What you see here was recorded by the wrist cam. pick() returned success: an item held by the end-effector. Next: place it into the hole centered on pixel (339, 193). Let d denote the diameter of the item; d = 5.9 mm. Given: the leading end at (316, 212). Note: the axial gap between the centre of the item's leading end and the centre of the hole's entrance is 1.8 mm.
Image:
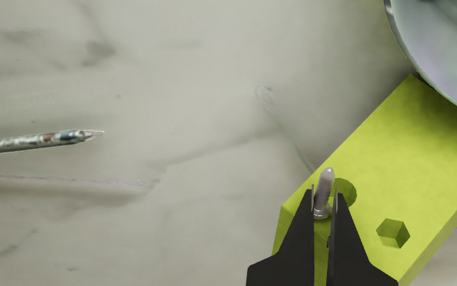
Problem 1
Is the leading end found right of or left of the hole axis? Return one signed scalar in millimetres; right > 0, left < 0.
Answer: -3.8
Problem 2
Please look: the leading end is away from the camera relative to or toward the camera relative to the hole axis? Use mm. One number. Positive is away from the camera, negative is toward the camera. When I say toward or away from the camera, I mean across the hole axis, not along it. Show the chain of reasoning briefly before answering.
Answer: Leading end at (316, 212), hole at (339, 193)
Gap along the axis ≈ 1.8 mm
Pushed straight in, it lands at (315, 216)
Its miss has a component of 28.6 px toward the camera
Scale that way ≈ 3.66 px/mm
Offset = 28.6 / 3.66 = 7.8 mm
=> -7.8
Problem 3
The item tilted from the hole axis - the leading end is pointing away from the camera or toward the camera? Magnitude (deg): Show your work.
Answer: If it were straight, the item would be seen about 30° from end-on
It's seen about 43° from end-on
Its tail end leans 43 - 30 = 13° away from the camera, so its leading end points toward the camera
=> Toward, 13 degrees
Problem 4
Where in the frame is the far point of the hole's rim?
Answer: (343, 178)
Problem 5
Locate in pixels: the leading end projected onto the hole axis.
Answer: (340, 189)
